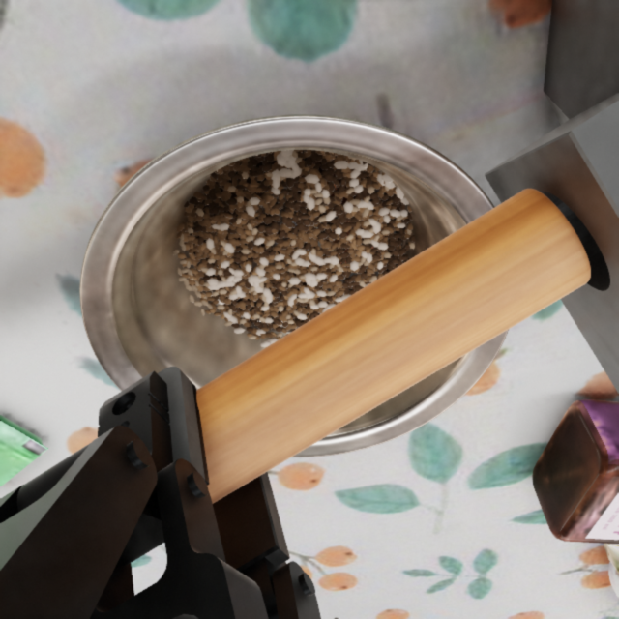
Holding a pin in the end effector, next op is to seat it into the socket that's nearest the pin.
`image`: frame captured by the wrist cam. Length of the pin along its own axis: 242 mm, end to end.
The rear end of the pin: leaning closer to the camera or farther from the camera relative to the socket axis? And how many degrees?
1.2° farther

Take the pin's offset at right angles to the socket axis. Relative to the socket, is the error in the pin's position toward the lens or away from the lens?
Toward the lens

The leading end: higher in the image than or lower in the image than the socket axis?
higher

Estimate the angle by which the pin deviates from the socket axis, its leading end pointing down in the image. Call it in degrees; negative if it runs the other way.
+1.1

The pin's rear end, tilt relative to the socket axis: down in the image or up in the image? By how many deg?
1.1° up
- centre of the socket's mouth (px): (570, 241)
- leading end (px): (558, 233)
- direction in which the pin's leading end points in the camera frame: [0.85, -0.52, -0.10]
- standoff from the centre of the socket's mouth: 1.9 mm
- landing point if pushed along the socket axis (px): (565, 229)
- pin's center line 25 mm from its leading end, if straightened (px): (468, 290)
